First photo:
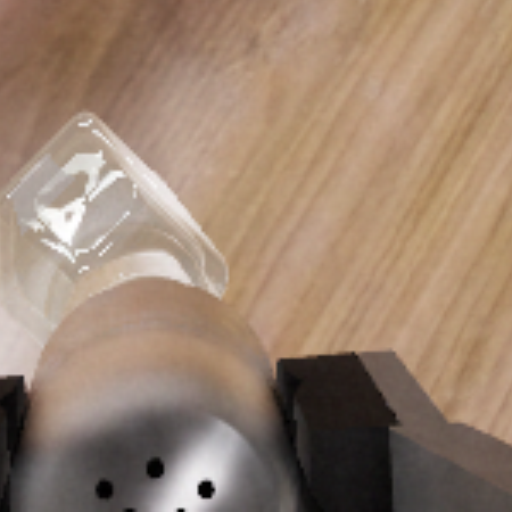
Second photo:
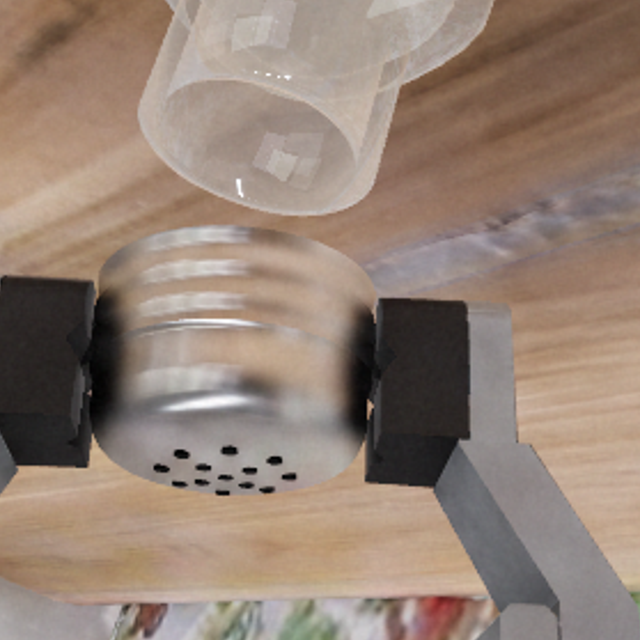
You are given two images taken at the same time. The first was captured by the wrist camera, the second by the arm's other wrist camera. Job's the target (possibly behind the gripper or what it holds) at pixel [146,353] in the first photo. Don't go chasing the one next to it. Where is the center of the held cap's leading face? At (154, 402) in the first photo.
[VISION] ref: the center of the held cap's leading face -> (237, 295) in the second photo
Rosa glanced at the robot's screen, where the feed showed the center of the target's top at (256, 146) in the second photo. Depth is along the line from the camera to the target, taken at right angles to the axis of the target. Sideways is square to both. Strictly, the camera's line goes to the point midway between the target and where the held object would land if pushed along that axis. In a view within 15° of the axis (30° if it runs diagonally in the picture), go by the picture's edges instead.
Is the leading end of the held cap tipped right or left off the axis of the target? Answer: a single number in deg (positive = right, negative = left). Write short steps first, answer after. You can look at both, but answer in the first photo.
Leading end at (154, 402)
10 mm back along its center line: (154, 454)
If it were straight, that would be at (172, 452)
The difference has a component of 18.1 px left
At about 8.85 px/mm, that's 18.1 / 8.85 = 2.0 mm
Its tail end leans asin(2.0 / 10) = 12° that way, so its leading end points right
So: 12

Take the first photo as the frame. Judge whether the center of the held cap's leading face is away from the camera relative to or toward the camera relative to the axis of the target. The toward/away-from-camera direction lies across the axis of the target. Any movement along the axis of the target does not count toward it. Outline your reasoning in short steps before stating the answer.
The first photo: leading end at (154, 402), target at (146, 353)
The second photo: leading end at (237, 295), target at (256, 146)
Let g be the gap along the axis, d the offset away from the first photo's camera, and s the offset to the right in the first photo
s ≈ -1.5 mm
In the first photo it looks 5.6 mm out along the axis: 0.5 g + 0.86 d + 0.01 s = 5.6
In the second photo it looks 17.3 mm out along the axis: 0.84 g - 0.49 d + 0.24 s = 17.3
Solving: g = 18.5 mm, d = -4.3 mm
So: toward

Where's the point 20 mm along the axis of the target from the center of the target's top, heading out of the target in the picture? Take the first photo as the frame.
(178, 432)

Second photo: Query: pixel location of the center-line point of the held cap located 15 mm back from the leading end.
(229, 414)

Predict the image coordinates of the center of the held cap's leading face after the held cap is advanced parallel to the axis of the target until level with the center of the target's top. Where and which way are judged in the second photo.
(277, 168)

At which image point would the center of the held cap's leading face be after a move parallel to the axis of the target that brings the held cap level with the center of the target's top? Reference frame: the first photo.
(128, 334)

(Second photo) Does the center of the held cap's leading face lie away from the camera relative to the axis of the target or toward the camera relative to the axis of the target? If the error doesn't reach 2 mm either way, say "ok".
away

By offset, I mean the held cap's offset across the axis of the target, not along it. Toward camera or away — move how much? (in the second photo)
3.3 mm toward the camera.
